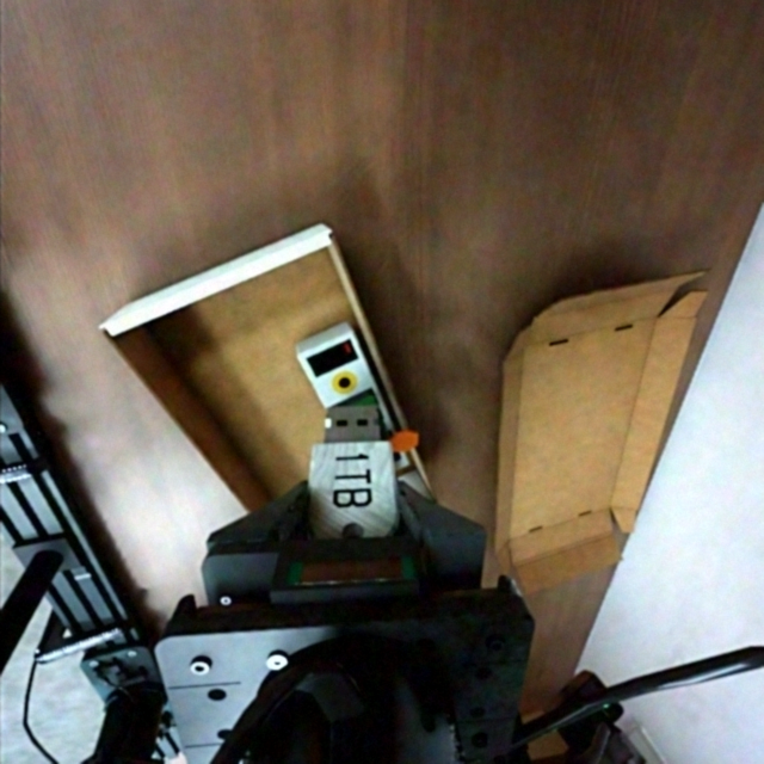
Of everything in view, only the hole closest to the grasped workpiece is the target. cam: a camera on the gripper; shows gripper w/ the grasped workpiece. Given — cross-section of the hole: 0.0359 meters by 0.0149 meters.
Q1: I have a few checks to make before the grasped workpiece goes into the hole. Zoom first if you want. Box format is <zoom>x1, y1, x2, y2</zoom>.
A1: <zoom>150, 260, 450, 560</zoom>
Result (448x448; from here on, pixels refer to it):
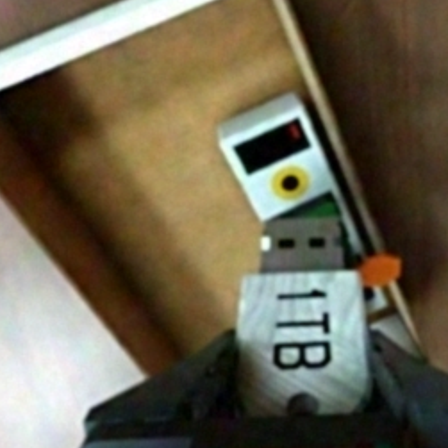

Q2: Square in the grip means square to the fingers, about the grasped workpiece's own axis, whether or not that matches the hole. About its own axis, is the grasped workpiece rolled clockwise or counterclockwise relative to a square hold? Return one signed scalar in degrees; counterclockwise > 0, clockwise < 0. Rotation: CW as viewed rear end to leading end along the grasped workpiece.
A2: 0

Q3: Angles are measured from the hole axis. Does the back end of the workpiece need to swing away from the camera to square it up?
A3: No

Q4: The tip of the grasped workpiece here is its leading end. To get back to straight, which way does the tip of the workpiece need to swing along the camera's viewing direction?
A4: Away from the camera

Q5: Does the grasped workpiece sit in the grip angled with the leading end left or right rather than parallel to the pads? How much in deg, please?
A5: 0°

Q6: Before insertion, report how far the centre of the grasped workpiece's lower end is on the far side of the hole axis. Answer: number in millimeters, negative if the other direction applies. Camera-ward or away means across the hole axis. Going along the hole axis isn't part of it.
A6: 0.0

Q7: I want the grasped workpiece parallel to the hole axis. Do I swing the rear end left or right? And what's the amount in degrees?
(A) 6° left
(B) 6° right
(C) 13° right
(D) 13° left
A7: C

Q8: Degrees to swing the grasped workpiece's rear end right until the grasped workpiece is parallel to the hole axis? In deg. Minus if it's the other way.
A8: 13

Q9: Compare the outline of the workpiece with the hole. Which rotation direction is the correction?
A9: Counterclockwise

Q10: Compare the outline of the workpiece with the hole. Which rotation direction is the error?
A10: Clockwise

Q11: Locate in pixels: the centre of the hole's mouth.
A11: (272, 146)

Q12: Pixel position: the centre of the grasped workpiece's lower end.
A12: (301, 226)

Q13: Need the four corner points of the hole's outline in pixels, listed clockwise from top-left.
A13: (236, 147), (296, 120), (308, 145), (249, 172)

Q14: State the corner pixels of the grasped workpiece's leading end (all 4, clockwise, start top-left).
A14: (263, 217), (338, 215), (338, 235), (265, 238)

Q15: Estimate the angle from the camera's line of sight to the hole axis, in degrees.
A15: 24°

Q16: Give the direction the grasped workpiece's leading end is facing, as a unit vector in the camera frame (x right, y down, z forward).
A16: [-0.07, -0.59, 0.80]

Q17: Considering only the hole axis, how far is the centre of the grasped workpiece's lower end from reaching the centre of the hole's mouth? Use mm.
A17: Can't tell exactly at this size: about 67 to 103 mm. A closer look would settle it.

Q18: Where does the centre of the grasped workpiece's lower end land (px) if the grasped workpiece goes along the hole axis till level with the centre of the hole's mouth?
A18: (272, 146)
